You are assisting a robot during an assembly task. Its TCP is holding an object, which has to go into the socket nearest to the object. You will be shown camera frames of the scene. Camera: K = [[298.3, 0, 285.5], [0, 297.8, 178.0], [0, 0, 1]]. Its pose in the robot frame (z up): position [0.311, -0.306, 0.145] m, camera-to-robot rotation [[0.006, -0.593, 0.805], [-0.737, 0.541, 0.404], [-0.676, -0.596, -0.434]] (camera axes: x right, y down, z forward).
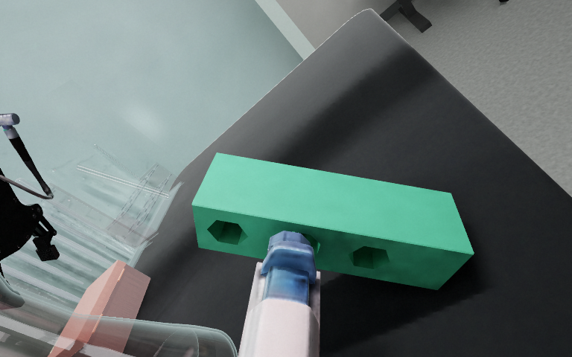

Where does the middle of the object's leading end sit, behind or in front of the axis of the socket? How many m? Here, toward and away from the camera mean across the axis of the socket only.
in front, 0.006 m
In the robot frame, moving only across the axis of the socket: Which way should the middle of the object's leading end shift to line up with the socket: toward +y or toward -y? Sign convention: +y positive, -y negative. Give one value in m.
0.002
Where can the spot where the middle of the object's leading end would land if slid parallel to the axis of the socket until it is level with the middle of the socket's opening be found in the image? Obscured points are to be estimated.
(290, 236)
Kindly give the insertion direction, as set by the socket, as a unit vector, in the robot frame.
[0.99, -0.17, 0.00]
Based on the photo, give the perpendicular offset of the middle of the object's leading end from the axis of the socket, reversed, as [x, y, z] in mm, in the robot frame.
[0.3, 2.0, -7.1]
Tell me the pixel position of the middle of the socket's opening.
(298, 245)
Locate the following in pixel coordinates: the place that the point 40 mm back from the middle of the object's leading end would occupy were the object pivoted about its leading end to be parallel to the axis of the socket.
(274, 347)
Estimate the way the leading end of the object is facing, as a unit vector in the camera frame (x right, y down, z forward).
[0.09, -0.59, 0.80]
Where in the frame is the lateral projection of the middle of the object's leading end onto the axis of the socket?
(297, 254)
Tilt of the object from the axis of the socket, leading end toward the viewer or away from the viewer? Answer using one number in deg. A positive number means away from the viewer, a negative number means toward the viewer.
7
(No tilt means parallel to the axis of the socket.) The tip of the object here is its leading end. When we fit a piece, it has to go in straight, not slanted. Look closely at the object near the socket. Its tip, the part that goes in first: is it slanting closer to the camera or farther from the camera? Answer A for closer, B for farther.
B
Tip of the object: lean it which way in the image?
Right
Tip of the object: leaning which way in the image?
Left
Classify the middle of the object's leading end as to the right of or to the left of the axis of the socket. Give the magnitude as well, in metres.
left, 0.004 m
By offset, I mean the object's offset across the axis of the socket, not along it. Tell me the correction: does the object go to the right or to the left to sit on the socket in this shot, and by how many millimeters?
To the right, 4 millimeters
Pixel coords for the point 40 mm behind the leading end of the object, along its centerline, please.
(279, 341)
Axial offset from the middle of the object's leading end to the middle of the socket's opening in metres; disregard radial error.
0.005 m
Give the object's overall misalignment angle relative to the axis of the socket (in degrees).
7°
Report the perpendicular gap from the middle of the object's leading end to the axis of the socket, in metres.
0.007 m
